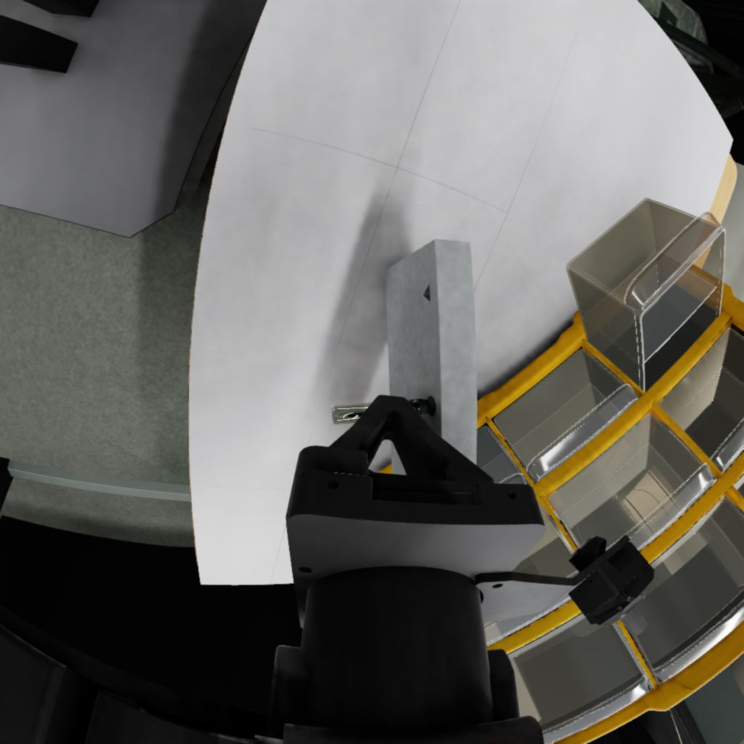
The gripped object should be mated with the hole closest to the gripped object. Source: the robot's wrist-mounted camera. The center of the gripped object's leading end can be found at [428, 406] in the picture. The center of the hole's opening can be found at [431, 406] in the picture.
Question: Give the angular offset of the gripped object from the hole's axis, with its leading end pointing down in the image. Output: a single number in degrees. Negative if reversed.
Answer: 0
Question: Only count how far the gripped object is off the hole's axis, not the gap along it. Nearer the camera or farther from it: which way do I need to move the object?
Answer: Nearer the camera.
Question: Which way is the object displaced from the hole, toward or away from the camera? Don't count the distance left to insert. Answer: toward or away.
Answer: away
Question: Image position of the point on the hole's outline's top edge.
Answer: [430, 395]
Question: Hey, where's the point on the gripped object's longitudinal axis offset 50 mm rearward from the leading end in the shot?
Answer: [334, 414]
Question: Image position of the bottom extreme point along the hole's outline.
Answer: [432, 416]
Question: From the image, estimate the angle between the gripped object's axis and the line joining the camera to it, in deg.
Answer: 66°
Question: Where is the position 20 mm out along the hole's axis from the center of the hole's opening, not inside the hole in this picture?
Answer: [395, 409]
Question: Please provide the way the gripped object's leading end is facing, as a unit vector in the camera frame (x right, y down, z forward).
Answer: [0.96, -0.06, 0.27]
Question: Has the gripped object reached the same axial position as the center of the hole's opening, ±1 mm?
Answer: Yes
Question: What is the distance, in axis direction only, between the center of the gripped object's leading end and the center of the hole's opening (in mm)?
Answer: 0.6 mm
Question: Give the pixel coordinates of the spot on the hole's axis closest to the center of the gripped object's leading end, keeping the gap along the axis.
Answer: [430, 406]
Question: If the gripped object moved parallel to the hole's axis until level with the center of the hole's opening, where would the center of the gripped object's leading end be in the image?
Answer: [429, 406]
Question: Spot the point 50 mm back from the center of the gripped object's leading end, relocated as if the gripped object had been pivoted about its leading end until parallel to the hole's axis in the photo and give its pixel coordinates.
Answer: [334, 414]
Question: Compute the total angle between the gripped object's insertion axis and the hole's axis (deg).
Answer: 1°
